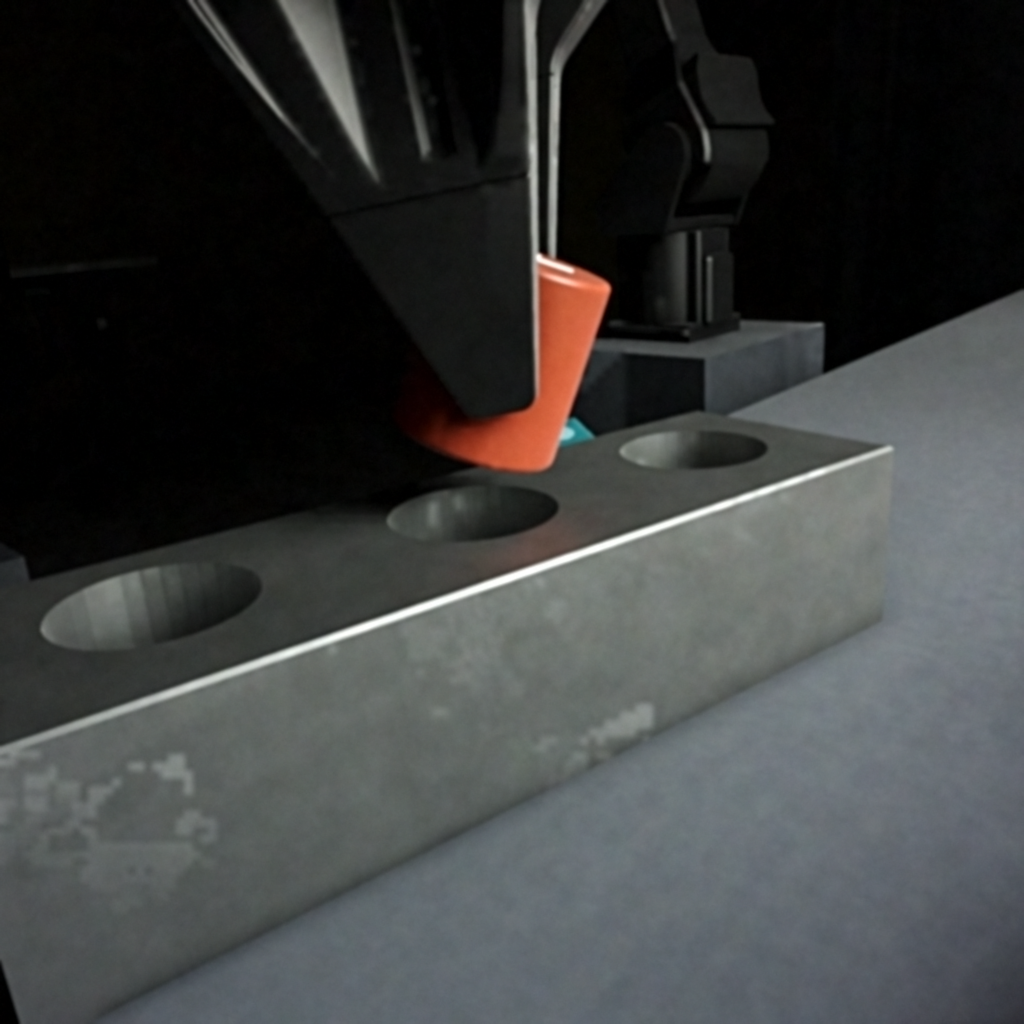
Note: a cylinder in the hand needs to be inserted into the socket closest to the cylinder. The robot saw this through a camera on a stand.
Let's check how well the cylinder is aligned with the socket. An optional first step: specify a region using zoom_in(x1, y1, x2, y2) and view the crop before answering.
zoom_in(320, 300, 660, 640)
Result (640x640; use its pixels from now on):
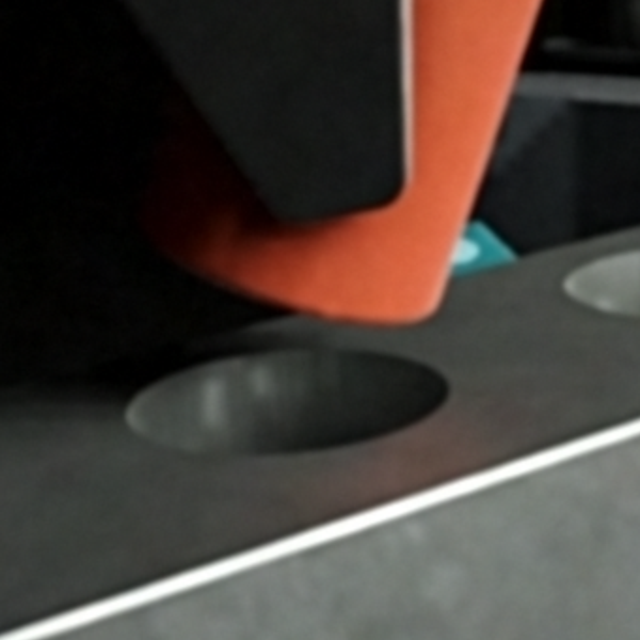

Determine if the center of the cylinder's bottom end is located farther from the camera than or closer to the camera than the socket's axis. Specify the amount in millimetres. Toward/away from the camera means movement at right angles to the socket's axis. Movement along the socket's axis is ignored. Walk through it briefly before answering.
Leading end at [287, 263], socket at [288, 397]
Gap along the axis ≈ 11.2 mm
Pushed straight in, it lands at [297, 379]
Its miss has a component of 18.0 px farther from the camera
Scale that way ≈ 3.34 px/mm
Offset = 18.0 / 3.34 = 5.4 mm
Answer: 5.4 mm farther

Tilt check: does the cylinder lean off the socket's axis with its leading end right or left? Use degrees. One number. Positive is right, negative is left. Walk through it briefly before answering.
Leading end at [287, 263]
10 mm back along its center line: [319, 162]
If it were straight, that would be at [278, 156]
The difference has a component of 40.6 px right
At about 11.06 px/mm, that's 40.6 / 11.06 = 3.7 mm
Its upper end leans asin(3.7 / 10) = 22° that way, so its leading end points left
Answer: -22

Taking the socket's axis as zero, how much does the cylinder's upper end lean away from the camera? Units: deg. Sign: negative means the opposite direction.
-4
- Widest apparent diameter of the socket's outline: 323 px
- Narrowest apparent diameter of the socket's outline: 103 px
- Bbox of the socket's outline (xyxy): [128, 349, 449, 455]
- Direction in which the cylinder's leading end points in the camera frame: [-0.31, 0.89, 0.34]
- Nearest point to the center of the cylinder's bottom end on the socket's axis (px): [278, 279]
